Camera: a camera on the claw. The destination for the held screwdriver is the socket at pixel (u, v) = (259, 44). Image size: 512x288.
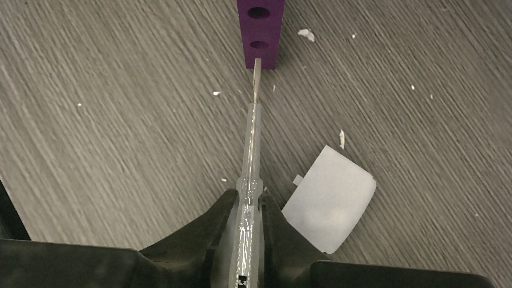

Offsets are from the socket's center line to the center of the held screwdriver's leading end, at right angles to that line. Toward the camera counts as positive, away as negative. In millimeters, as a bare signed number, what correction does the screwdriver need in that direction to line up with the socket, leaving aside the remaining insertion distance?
9.8

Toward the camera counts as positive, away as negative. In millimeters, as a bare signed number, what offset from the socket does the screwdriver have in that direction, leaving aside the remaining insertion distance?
-9.8

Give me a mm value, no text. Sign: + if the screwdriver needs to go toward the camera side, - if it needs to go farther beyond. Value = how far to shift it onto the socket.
9.8
